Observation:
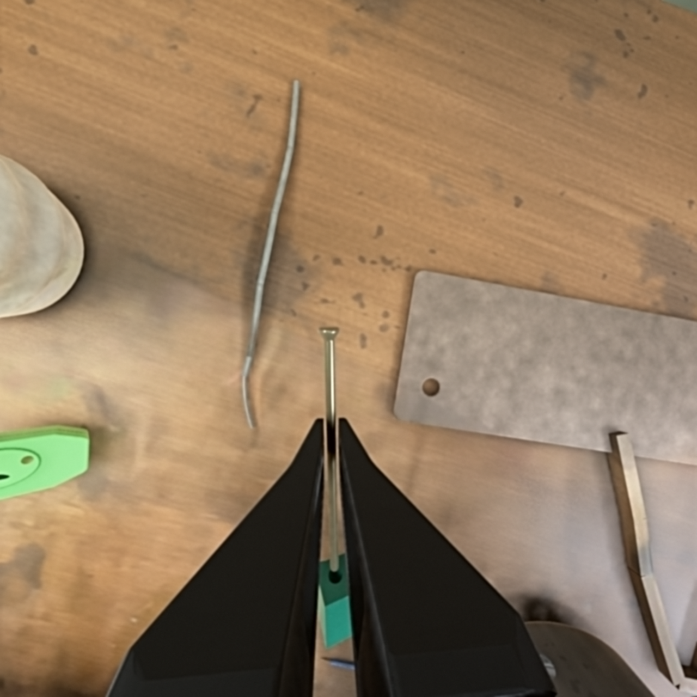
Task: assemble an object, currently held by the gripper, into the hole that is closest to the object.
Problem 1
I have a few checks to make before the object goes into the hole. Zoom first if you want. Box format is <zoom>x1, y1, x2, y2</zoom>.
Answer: <zoom>280, 510, 380, 610</zoom>
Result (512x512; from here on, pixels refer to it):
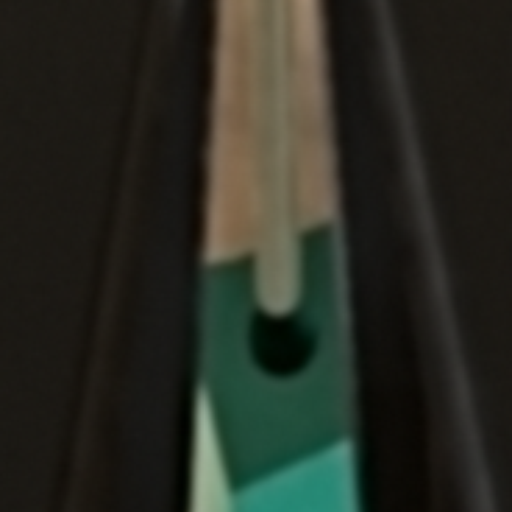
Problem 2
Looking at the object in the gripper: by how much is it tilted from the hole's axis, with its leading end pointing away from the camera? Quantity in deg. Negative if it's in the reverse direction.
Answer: -2
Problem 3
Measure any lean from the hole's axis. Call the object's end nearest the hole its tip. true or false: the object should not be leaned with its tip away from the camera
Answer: false
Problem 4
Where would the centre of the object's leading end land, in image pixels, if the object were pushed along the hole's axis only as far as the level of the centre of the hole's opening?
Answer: (279, 354)
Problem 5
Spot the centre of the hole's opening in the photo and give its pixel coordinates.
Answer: (283, 334)
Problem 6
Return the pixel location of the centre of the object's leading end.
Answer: (278, 294)
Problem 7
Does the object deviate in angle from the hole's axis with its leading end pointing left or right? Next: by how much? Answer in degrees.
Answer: 0°
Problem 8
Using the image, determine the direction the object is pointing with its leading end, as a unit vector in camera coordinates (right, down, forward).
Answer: [0.01, 0.97, 0.23]
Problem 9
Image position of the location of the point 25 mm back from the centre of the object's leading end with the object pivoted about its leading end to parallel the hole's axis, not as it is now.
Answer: (274, 83)
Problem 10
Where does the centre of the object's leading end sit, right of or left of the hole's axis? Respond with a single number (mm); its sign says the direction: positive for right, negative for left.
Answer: 0
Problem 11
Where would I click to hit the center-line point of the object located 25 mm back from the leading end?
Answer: (273, 71)
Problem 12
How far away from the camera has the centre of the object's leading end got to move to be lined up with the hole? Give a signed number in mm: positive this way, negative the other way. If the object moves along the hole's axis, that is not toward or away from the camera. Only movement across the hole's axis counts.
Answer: 2
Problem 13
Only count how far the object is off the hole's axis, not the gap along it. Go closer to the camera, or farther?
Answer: Farther.
